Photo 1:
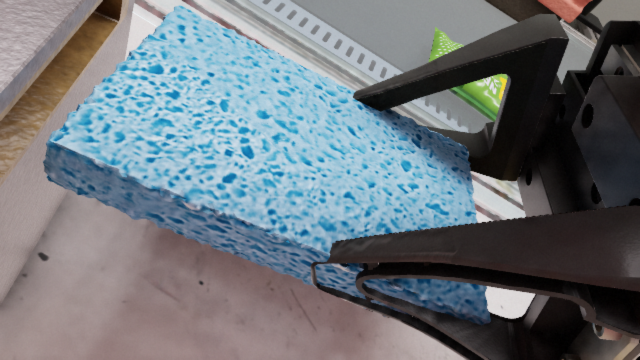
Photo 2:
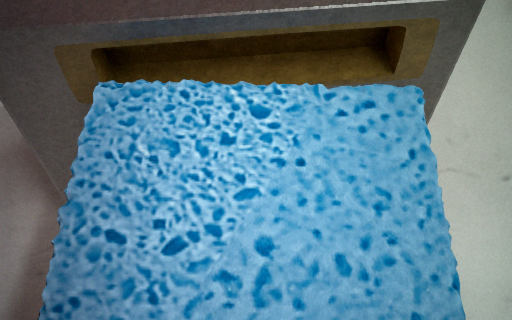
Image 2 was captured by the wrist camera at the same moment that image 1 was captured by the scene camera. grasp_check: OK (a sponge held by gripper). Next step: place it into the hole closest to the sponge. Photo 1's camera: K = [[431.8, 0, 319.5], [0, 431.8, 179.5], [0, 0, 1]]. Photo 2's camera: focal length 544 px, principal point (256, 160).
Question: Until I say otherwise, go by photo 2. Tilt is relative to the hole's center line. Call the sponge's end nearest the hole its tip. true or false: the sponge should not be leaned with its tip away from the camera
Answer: true

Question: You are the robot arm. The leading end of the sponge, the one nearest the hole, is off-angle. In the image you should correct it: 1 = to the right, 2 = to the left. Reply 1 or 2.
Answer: 2

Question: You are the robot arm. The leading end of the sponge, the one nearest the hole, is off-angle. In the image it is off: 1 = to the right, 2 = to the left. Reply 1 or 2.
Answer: 1
